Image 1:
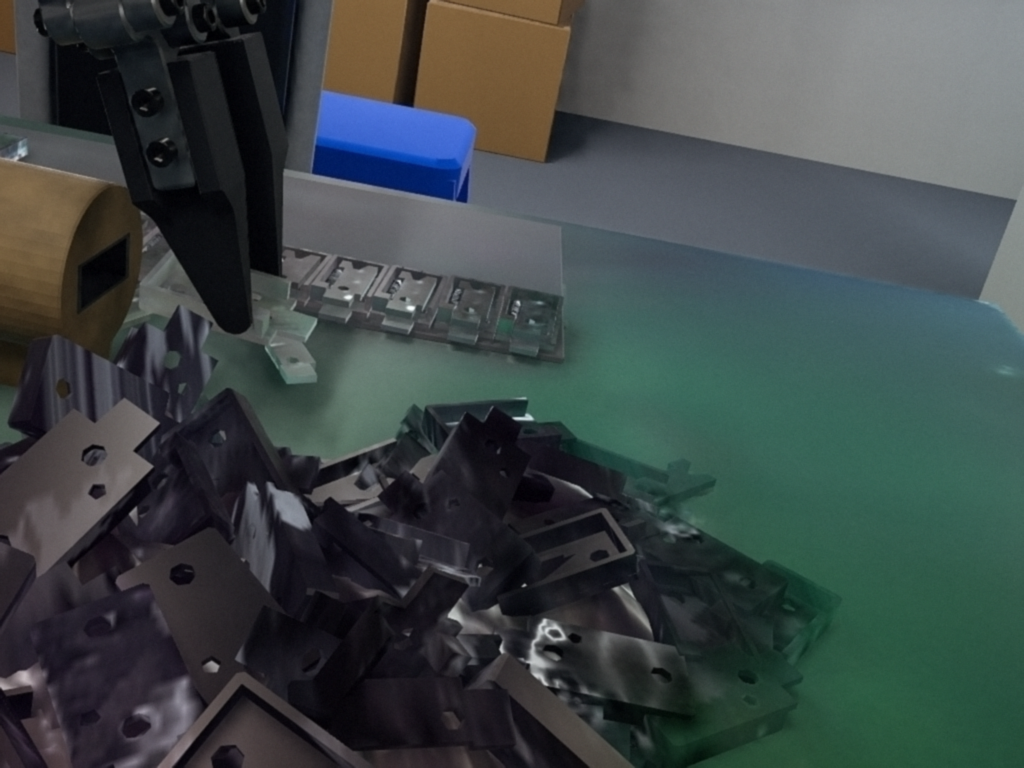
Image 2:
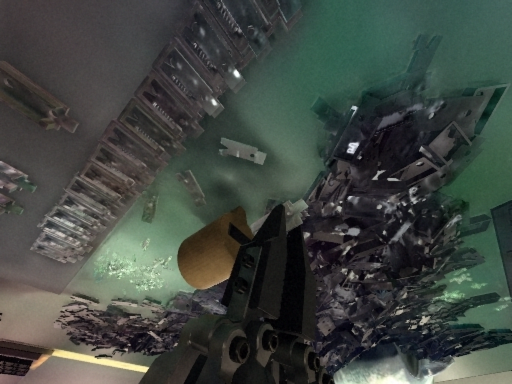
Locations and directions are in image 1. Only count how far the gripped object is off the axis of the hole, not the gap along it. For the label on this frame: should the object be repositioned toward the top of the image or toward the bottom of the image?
Bottom
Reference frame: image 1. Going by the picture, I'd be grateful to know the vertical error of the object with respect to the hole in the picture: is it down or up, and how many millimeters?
Up, 2 mm
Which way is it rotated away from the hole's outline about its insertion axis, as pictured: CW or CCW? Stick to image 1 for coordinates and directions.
CCW
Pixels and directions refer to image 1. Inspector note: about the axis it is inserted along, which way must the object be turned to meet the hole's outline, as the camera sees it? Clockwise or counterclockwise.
clockwise
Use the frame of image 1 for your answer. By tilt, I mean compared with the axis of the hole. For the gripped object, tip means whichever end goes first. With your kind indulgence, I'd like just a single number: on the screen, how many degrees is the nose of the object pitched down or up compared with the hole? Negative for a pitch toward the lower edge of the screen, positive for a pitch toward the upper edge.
+3°
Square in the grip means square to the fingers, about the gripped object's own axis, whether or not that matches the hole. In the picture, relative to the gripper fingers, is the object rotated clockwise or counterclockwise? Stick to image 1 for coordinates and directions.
It's rotated counterclockwise.
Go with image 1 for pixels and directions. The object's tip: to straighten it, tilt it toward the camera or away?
Away, by 2°.
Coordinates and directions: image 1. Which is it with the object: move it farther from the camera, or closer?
Move it farther from the camera, 4 mm.
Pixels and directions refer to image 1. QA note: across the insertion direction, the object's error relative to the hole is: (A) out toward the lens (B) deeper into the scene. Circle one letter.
A
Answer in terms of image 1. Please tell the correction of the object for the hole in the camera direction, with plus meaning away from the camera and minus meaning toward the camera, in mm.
+4 mm
